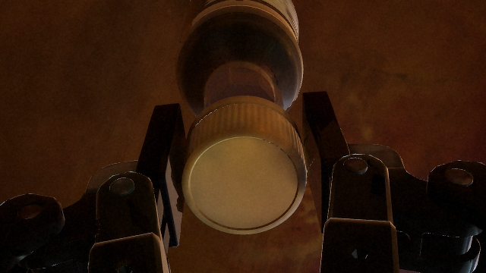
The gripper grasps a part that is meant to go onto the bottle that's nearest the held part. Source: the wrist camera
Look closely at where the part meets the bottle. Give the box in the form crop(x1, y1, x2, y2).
crop(110, 30, 310, 230)
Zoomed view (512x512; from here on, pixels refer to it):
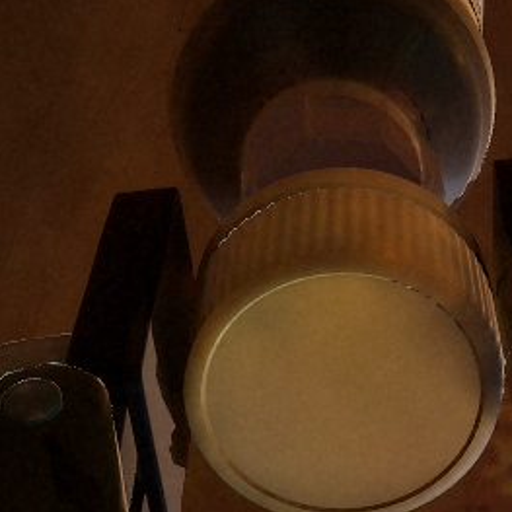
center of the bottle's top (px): [340, 226]
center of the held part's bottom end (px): [342, 304]
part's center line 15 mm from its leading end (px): [344, 376]
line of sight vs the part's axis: 29.1°
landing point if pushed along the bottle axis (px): [339, 226]
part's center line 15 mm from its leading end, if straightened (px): [343, 363]
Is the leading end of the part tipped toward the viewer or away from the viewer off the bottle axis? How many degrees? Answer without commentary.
5.8° toward
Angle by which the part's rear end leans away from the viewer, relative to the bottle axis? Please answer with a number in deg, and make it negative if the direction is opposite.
5.8
